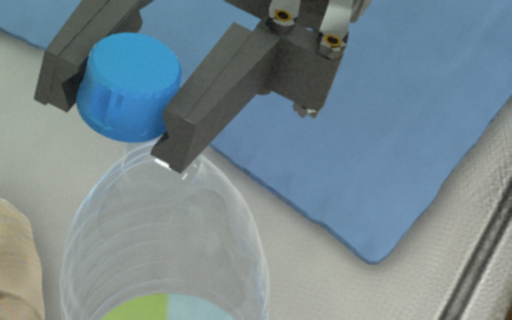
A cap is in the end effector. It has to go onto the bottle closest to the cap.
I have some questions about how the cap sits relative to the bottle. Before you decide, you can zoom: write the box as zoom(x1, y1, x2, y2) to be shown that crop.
zoom(0, 0, 260, 260)
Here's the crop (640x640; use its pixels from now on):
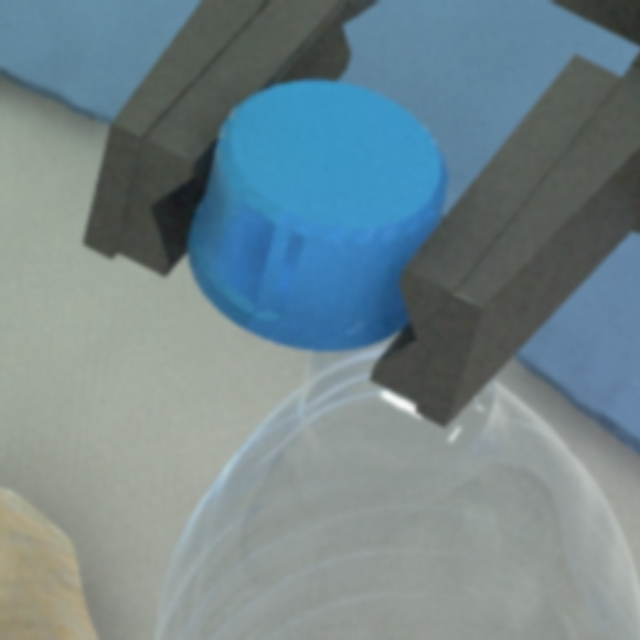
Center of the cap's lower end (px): (307, 264)
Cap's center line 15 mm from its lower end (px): (328, 184)
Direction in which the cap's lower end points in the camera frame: [-0.23, 0.69, 0.69]
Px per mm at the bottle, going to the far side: 6.4
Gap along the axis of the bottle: 8.5 mm
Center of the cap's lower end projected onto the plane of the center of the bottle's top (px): (309, 296)
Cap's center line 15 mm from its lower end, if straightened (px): (304, 205)
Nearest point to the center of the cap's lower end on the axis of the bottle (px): (398, 352)

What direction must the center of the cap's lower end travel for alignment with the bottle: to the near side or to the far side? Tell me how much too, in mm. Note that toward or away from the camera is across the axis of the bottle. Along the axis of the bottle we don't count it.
14.3 mm to the near side

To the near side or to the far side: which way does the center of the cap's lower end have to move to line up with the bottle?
Near side

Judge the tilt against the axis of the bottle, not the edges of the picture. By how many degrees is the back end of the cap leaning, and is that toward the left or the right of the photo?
12.4°, toward the right.

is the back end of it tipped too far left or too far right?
right

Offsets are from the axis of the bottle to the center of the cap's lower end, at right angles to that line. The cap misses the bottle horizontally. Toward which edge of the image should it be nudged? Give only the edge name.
right

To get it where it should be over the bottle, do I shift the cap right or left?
right

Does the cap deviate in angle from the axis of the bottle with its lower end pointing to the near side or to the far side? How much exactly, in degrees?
14.7° to the near side
